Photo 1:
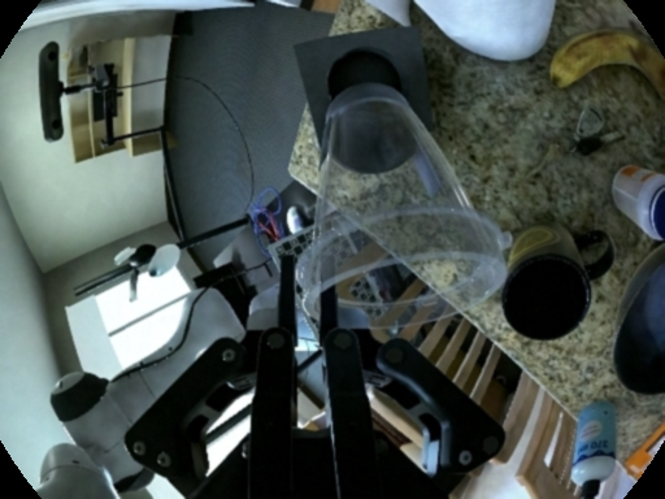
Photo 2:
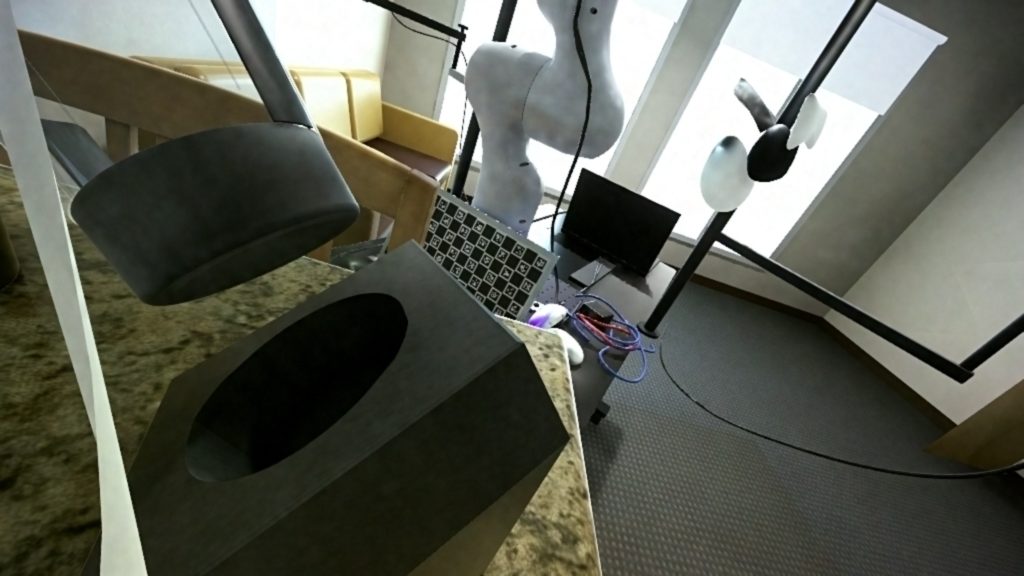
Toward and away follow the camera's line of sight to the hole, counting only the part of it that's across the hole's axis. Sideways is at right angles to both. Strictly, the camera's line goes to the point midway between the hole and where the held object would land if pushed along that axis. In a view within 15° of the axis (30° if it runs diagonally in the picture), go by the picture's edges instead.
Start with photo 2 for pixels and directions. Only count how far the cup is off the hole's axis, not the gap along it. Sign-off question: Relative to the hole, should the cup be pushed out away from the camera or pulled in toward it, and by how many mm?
In toward the camera, 25 mm
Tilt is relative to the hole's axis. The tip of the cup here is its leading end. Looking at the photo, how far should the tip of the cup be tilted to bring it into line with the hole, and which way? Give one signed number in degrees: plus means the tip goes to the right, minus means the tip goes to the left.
8°
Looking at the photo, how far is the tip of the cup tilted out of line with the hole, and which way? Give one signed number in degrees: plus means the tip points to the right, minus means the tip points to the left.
-8°
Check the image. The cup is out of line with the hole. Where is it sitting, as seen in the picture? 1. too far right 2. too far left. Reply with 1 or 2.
1
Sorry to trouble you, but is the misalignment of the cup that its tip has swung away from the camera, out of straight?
No
